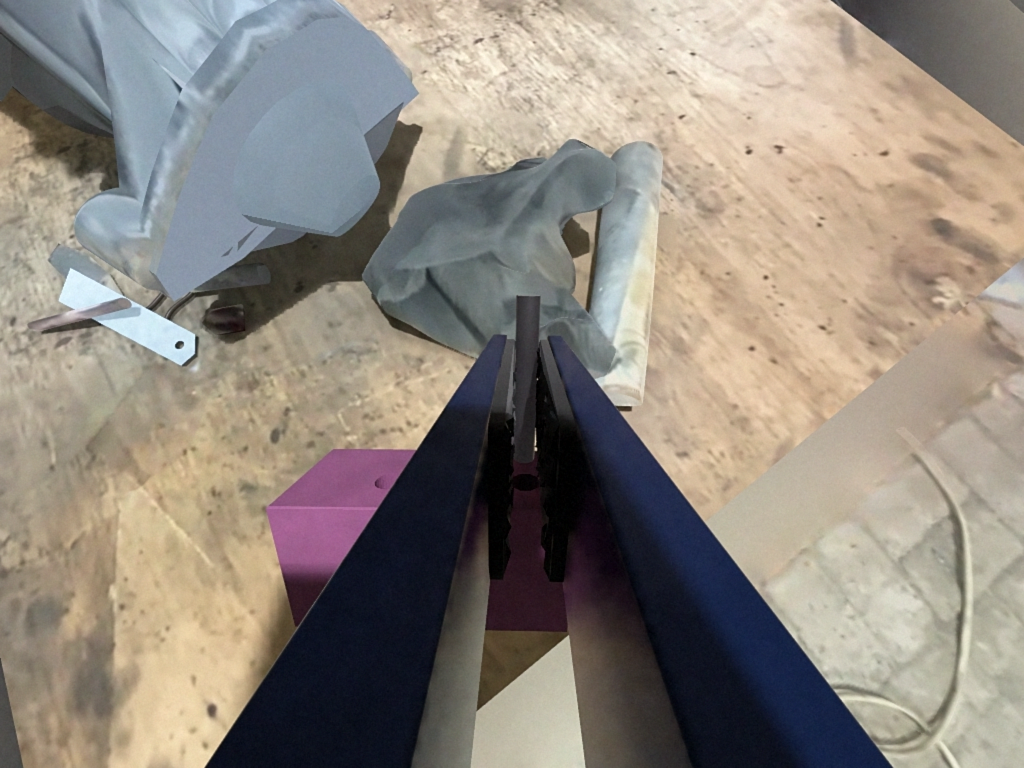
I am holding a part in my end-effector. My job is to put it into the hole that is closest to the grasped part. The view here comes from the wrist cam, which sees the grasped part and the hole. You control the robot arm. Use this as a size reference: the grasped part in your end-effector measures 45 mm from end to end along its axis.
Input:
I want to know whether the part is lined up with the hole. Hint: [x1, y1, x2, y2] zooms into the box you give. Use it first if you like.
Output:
[430, 320, 650, 540]
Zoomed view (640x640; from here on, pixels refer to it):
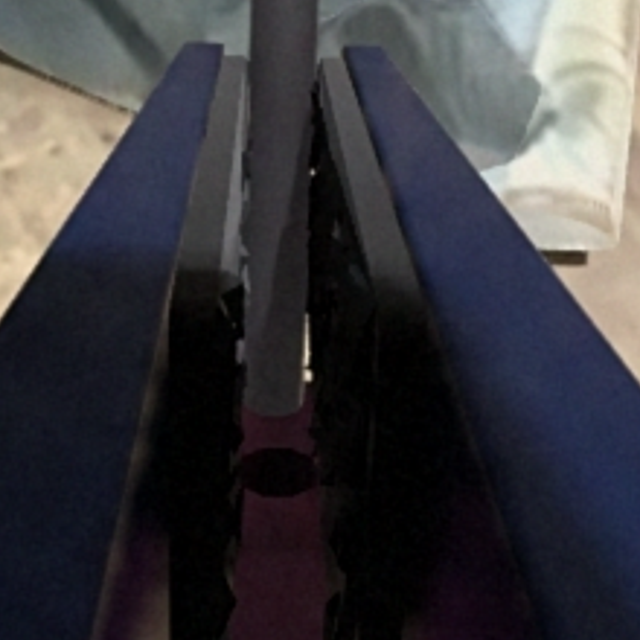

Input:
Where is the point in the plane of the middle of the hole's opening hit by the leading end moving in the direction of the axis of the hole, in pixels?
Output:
[272, 494]

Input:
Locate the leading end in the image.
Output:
[272, 400]

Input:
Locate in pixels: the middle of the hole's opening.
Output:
[277, 471]

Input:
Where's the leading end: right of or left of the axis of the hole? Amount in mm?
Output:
Left, 0.5 mm

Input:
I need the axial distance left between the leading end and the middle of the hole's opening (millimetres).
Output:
10.5 mm

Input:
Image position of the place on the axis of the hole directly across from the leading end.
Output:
[277, 381]

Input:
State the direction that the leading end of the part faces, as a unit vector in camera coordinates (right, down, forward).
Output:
[-0.01, 0.95, 0.31]

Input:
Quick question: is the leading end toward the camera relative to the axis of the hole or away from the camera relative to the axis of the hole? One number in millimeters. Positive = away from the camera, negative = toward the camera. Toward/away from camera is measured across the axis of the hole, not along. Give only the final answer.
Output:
-4.1

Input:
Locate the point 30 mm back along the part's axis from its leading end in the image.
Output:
[281, 103]

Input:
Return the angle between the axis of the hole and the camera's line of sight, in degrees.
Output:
57 deg

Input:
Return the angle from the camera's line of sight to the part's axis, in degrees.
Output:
59 deg

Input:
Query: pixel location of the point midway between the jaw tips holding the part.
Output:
[278, 186]

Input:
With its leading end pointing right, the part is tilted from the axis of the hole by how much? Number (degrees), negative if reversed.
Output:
-1

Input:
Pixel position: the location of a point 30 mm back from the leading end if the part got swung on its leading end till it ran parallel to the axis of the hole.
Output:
[275, 100]

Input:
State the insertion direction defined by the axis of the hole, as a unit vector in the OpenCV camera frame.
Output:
[0.00, 0.96, 0.28]
